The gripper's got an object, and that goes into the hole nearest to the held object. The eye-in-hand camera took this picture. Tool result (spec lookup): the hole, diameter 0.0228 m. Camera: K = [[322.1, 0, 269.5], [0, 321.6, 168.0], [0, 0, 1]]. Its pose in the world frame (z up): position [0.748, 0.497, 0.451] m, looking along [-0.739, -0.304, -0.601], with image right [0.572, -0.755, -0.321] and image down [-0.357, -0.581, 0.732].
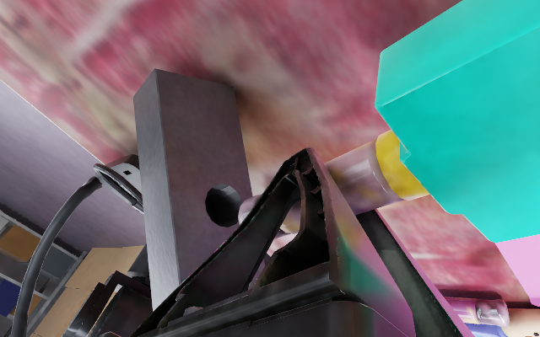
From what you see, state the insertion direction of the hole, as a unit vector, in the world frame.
[-1.00, 0.10, 0.00]
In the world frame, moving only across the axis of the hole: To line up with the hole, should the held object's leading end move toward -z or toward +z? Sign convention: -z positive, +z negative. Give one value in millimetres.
11.9
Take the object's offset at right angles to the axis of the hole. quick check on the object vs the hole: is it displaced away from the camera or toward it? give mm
toward the camera, 5.5 mm
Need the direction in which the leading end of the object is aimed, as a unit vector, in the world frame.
[-0.99, 0.09, 0.07]
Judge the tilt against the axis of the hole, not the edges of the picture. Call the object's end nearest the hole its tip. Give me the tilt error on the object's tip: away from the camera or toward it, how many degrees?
Toward the camera, 3°
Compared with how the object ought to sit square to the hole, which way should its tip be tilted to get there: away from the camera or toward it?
Away from the camera
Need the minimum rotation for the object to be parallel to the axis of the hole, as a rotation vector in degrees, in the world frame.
[0, -4, -1]
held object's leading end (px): [255, 221]
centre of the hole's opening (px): [224, 205]
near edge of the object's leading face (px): [237, 228]
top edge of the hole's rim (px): [217, 184]
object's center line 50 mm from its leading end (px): [348, 185]
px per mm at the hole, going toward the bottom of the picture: 2.0
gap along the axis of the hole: 25.9 mm
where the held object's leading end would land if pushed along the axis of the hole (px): [223, 230]
